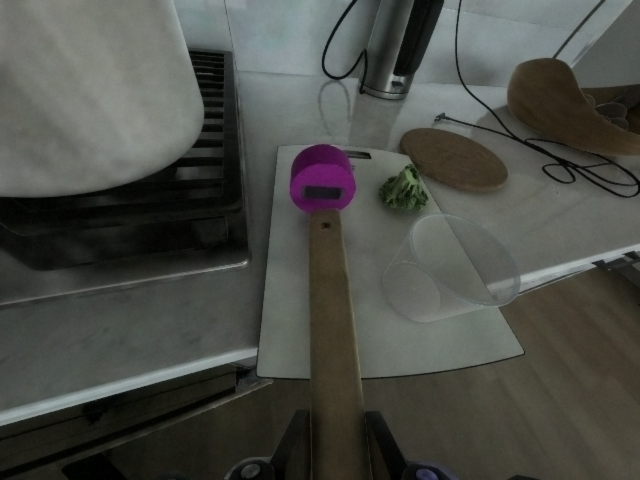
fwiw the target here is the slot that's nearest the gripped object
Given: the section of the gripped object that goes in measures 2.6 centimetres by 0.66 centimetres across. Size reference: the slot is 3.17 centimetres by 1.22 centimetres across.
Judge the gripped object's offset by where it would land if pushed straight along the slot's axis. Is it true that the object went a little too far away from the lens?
Yes
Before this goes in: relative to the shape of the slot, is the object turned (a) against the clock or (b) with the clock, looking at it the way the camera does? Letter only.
a
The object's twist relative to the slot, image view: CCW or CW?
CCW
